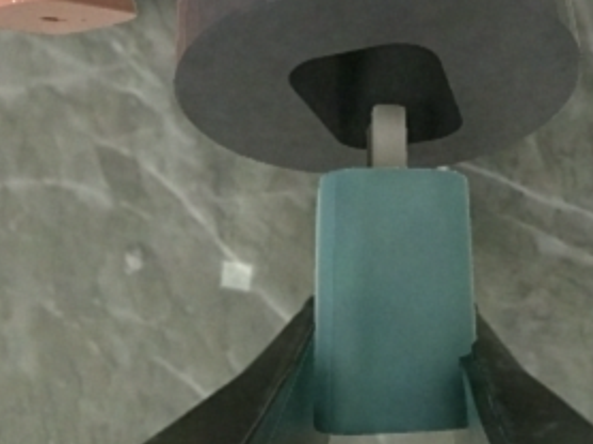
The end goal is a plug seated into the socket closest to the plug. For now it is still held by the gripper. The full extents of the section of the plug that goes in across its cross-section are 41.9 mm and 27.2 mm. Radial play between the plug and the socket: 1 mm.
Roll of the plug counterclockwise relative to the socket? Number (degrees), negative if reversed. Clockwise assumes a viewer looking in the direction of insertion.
-22

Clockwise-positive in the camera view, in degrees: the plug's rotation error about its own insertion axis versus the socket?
22°

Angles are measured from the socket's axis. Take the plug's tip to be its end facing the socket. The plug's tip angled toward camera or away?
toward

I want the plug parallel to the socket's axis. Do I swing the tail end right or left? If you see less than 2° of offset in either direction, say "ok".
right

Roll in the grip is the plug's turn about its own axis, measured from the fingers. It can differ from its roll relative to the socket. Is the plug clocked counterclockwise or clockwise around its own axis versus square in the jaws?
clockwise

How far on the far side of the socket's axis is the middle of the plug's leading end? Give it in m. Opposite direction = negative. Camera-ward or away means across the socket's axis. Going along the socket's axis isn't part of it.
0.000

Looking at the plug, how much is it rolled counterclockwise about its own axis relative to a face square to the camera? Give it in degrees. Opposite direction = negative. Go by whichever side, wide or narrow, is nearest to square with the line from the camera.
-7

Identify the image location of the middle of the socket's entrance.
[383, 104]

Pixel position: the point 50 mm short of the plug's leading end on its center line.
[388, 369]

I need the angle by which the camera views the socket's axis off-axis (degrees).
63°

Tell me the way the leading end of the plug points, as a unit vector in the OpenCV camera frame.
[-0.02, -0.97, 0.23]

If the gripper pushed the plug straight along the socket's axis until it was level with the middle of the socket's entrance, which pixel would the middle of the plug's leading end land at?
[384, 104]
